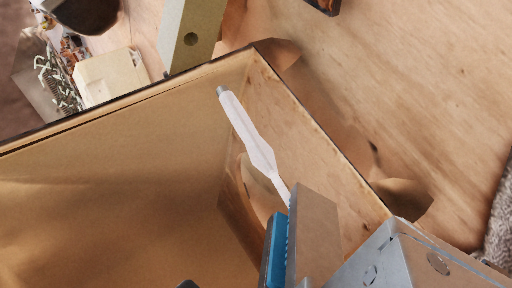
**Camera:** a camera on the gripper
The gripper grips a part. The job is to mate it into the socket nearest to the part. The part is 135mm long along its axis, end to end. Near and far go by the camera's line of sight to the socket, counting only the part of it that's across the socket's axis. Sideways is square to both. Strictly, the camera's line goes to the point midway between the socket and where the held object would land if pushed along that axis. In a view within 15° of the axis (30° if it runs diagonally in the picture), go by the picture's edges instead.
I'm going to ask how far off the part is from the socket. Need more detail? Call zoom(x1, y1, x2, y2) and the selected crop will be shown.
zoom(130, 0, 260, 130)
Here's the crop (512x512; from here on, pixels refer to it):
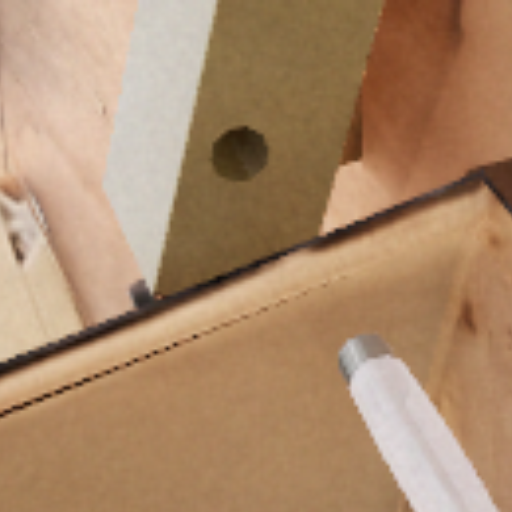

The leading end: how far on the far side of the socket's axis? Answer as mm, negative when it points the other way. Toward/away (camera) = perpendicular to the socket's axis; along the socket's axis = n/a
1

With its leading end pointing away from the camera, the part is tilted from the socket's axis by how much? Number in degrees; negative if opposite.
-4

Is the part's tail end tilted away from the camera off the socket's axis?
yes

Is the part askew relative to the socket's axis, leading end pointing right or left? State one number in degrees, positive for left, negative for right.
0

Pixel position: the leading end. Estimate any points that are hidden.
(362, 354)

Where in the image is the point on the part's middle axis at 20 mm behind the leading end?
(407, 429)

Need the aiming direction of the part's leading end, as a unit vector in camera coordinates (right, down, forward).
[-0.40, -0.66, 0.63]

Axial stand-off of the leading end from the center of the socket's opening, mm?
71 mm

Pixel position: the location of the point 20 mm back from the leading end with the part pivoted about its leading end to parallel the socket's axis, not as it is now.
(403, 423)

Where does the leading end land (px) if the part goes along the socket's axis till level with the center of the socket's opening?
(245, 157)

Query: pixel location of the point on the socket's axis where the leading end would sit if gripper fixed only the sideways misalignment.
(356, 351)
